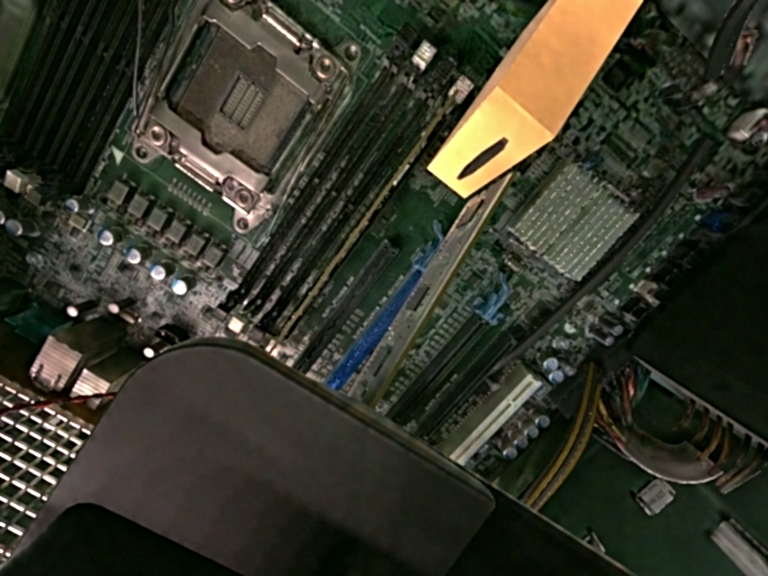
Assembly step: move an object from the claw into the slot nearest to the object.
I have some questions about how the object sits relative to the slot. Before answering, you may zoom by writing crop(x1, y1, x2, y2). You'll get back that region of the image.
crop(270, 50, 660, 440)
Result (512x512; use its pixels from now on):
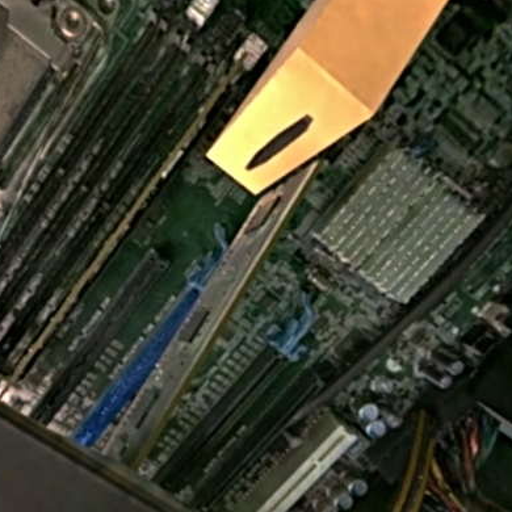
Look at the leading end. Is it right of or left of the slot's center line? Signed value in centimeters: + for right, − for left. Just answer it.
+0.86
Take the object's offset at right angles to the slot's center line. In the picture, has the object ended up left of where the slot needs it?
No
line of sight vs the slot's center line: 57°
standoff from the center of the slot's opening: 0.48 cm
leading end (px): [288, 182]
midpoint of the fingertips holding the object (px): [118, 482]
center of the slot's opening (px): [273, 147]
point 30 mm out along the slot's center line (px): [213, 235]
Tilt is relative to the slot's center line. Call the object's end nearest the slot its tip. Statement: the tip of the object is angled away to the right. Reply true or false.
false
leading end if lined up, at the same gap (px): [264, 161]
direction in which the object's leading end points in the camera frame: [0.53, -0.83, 0.15]
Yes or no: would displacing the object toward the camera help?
Yes
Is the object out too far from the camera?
Yes
